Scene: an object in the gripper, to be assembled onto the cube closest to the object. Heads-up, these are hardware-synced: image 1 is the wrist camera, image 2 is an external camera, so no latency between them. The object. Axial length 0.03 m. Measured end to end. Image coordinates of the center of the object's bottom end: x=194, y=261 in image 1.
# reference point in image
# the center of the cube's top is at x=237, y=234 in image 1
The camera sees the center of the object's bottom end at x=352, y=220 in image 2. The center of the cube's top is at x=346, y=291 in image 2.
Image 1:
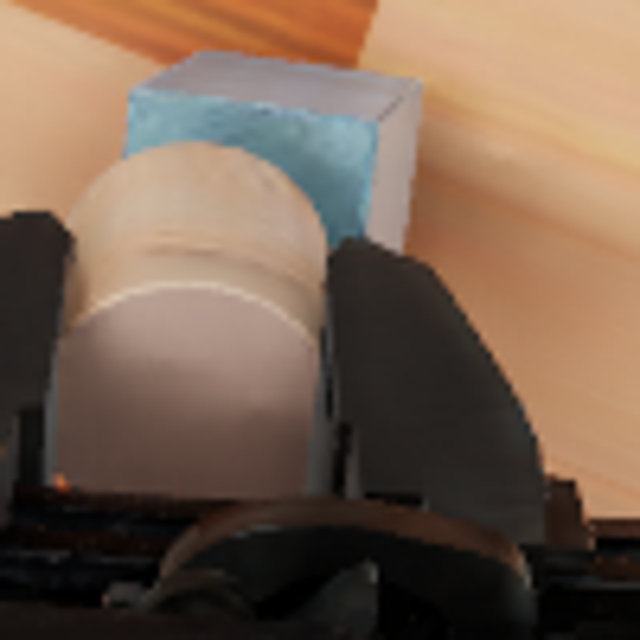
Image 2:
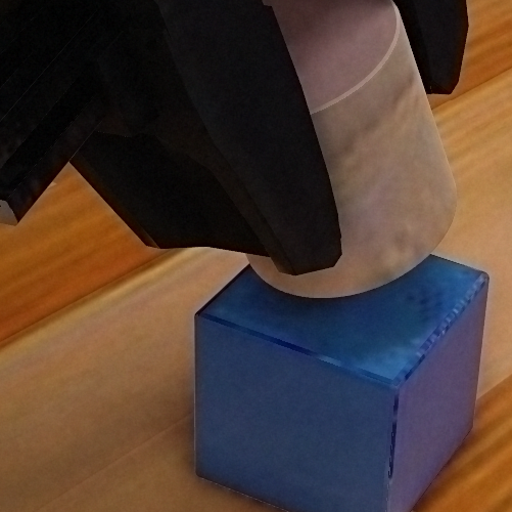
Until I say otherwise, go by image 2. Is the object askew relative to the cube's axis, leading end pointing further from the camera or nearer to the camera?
Further

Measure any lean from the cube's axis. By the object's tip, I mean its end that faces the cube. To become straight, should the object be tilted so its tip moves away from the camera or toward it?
It should be tilted so its tip moves toward the camera.

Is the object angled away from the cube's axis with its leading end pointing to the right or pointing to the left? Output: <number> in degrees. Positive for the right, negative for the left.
17

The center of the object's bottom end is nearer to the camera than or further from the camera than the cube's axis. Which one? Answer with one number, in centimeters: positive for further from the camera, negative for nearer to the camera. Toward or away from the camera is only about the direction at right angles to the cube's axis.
0.20

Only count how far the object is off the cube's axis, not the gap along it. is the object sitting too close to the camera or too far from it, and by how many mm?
too far from the camera, 2.0 mm

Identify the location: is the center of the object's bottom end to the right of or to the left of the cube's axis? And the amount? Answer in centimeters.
Right, 0.03 cm

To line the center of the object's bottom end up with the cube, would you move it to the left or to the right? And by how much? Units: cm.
Left, 0.03 cm

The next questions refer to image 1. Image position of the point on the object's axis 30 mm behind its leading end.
x=186, y=414

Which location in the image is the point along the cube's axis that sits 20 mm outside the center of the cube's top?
x=185, y=283

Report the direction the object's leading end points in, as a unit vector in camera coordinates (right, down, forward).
[0.08, -0.39, 0.92]

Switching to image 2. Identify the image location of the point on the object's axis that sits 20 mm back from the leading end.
x=308, y=108

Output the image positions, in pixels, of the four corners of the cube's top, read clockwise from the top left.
x=189, y=313, x=302, y=208, x=494, y=271, x=397, y=386

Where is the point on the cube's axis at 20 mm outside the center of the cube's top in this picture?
x=352, y=166

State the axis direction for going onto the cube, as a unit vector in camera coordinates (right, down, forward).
[-0.11, 0.84, 0.53]

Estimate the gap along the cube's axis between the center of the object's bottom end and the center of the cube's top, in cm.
1.03 cm

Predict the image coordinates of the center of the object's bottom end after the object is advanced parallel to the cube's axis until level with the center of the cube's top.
x=349, y=283

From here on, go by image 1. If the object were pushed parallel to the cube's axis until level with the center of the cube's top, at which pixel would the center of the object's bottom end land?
x=220, y=236
